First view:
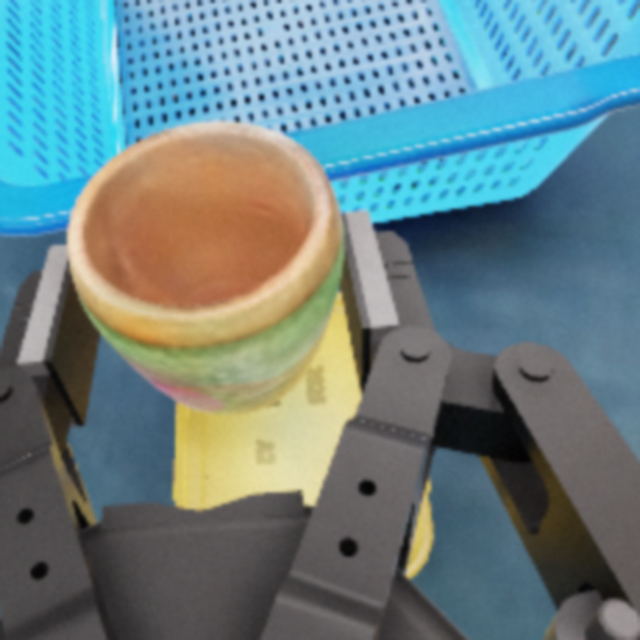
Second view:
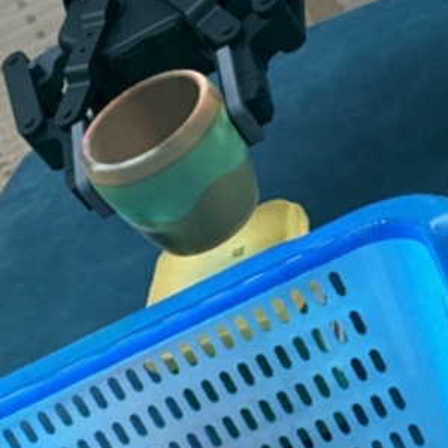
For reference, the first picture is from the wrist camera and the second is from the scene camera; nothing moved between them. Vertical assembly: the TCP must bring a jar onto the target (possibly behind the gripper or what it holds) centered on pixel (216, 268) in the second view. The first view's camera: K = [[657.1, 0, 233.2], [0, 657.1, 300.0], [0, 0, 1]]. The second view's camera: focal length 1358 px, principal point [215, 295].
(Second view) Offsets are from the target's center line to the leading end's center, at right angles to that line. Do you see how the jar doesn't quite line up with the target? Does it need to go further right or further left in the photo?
It needs to go further left.

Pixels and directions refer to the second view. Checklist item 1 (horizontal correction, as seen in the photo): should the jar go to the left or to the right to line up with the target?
Left

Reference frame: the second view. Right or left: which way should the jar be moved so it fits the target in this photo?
left

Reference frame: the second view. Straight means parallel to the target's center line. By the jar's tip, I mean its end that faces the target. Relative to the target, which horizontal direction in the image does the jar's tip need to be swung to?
Left

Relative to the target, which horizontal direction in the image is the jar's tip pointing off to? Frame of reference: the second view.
Right

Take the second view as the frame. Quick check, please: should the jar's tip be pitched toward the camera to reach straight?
Yes

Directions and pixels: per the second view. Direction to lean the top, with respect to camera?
Away from the camera.

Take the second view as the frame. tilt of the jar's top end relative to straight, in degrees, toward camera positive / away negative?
+8°

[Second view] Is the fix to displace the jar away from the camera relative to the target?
Yes

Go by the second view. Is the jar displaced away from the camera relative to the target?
No
